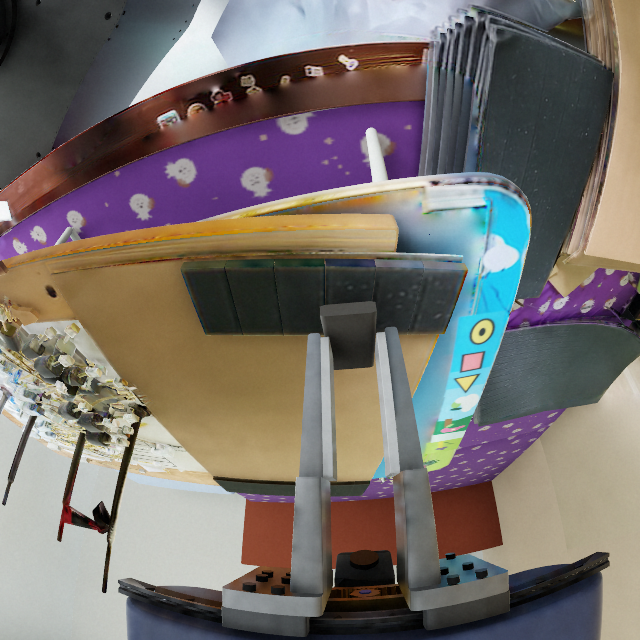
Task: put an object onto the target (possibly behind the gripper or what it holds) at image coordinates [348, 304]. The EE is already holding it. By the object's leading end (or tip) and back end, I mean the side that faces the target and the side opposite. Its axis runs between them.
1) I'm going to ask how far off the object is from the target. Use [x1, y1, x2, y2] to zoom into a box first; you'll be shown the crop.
[250, 210, 430, 390]
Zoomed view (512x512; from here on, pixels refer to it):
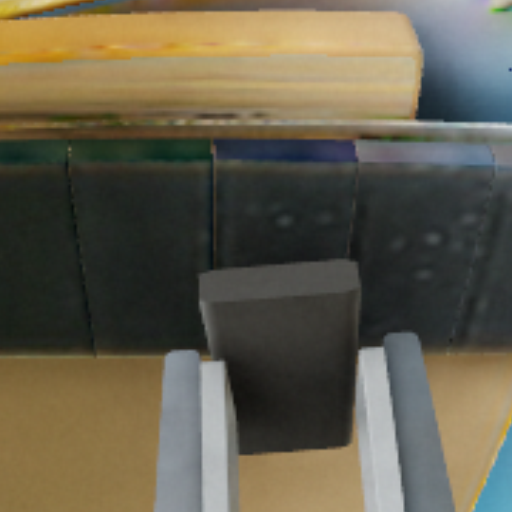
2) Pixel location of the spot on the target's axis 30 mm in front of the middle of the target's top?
(293, 431)
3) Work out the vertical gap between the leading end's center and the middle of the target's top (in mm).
17.3 mm
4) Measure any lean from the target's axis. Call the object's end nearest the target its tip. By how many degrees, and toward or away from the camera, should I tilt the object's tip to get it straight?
10 degrees, away from the camera.
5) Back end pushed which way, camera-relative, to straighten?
Toward the camera.
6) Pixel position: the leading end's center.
(284, 356)
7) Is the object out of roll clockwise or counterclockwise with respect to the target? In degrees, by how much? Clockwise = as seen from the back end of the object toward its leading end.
counterclockwise, 6 degrees
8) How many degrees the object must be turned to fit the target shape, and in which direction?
6° clockwise
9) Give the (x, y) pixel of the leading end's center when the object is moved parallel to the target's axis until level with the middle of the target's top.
(277, 267)
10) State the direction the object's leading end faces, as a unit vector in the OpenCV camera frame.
[-0.02, -0.83, 0.56]
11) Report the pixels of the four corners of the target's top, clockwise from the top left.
(211, 157), (360, 158), (333, 357), (212, 358)
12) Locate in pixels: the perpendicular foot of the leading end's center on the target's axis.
(287, 356)
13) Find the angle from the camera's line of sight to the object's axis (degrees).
59 degrees
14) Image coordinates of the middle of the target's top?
(279, 267)
